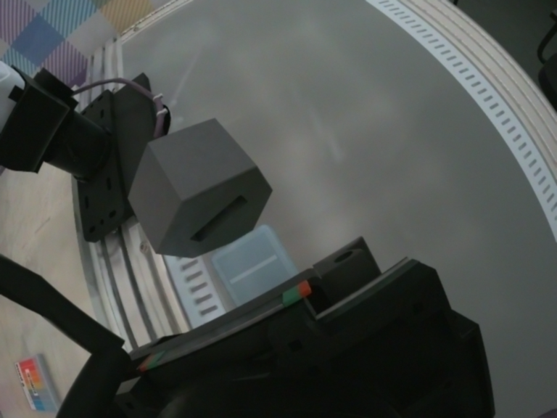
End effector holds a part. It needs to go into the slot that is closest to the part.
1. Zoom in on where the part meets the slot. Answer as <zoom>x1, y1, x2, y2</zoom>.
<zoom>170, 180, 330, 340</zoom>
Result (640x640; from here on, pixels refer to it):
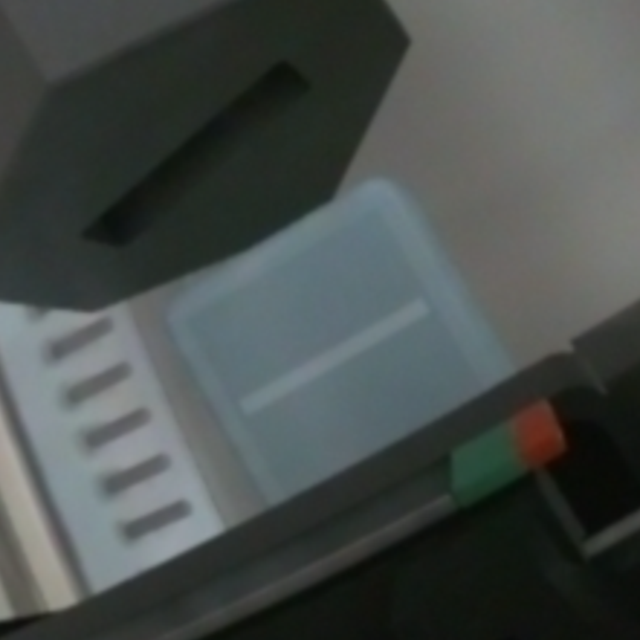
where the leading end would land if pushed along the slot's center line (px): (210, 149)
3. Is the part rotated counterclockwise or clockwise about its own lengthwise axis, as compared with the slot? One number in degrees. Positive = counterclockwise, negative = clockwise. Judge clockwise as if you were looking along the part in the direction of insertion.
-1.5
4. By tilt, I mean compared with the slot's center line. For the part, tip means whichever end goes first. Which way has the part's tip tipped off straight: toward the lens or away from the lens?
Toward the lens, by 8.1°.
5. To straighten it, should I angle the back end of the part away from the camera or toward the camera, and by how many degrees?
Toward the camera, 8.1 degrees
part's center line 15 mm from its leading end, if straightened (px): (341, 325)
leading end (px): (277, 240)
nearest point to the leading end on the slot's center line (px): (263, 251)
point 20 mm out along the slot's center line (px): (275, 267)
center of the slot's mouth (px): (197, 159)
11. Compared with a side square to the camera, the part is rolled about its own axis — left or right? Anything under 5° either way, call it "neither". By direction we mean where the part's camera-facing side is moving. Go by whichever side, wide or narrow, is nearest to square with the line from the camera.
left
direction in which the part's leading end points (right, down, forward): [-0.50, -0.85, 0.18]
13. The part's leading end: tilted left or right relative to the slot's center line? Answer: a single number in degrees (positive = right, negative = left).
7.6
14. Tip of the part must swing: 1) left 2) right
1
